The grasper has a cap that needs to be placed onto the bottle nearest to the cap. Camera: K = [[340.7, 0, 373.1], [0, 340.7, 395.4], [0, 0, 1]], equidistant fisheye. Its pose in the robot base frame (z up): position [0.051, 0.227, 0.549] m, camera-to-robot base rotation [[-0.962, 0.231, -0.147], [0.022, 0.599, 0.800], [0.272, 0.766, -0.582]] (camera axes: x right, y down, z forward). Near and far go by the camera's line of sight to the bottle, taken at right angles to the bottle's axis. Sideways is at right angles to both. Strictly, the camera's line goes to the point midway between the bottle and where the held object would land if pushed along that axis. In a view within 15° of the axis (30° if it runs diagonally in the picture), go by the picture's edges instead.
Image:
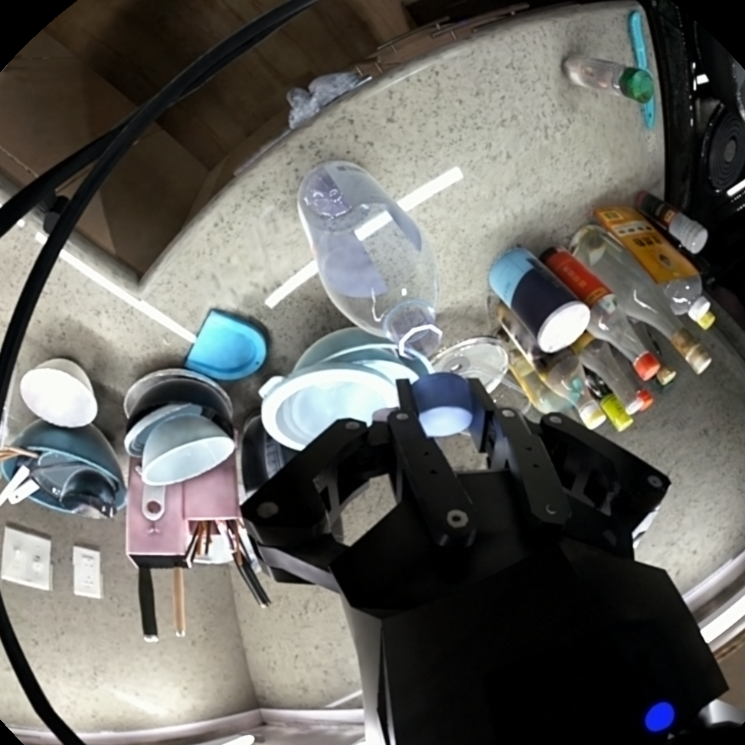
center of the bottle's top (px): (421, 343)

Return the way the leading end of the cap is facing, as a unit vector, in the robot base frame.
[-0.27, -0.05, -0.96]

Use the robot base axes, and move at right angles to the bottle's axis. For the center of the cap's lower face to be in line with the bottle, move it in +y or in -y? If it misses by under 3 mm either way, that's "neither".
-y
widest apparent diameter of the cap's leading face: 60 px
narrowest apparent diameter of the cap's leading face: 34 px
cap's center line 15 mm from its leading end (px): (441, 416)
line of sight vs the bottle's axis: 49.5°

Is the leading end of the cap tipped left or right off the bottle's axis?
right

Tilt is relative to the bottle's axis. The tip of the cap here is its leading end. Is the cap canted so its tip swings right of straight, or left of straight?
Right
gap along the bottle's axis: 25.8 mm
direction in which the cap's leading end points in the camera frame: [0.00, -0.83, 0.56]

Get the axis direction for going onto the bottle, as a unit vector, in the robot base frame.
[0.00, 0.00, -1.00]
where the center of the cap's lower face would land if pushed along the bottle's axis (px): (420, 354)
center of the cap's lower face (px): (438, 390)

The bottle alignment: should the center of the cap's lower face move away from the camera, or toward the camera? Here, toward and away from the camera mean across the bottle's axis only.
toward

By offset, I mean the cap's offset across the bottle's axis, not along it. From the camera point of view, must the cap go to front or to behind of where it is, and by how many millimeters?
To front, 7.5 mm
